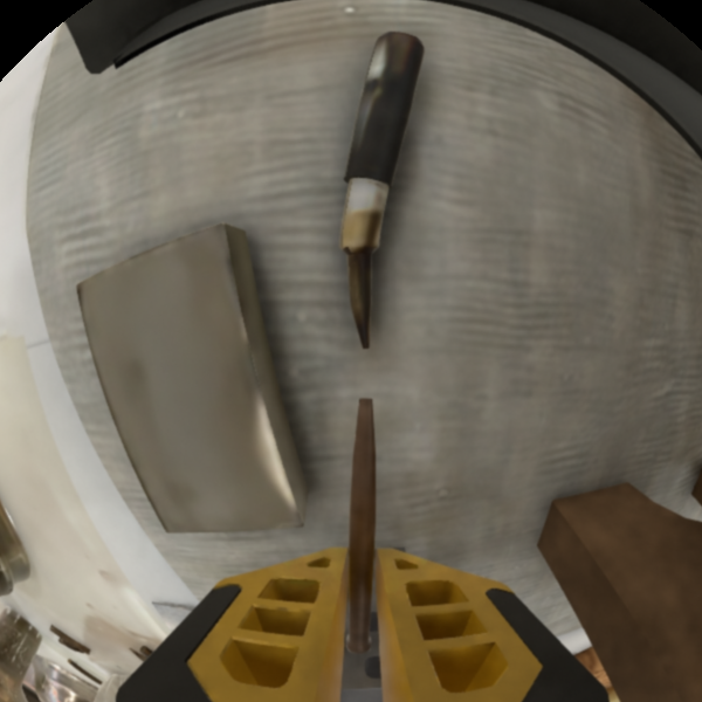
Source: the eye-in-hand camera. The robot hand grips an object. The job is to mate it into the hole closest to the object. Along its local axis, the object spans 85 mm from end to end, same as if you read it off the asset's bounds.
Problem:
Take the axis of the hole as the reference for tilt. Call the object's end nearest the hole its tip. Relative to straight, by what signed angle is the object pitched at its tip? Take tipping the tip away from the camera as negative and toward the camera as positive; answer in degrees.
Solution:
+9°
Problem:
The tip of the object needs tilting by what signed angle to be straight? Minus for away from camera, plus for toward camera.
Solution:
-9°
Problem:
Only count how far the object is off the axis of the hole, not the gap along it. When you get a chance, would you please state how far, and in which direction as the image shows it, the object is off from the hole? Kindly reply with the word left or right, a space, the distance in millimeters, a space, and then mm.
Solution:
left 7.3 mm
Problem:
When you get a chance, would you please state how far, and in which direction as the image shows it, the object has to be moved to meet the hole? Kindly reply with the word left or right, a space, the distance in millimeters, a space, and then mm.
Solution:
right 7.3 mm
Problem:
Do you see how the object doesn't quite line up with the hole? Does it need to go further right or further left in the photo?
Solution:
It needs to go further right.
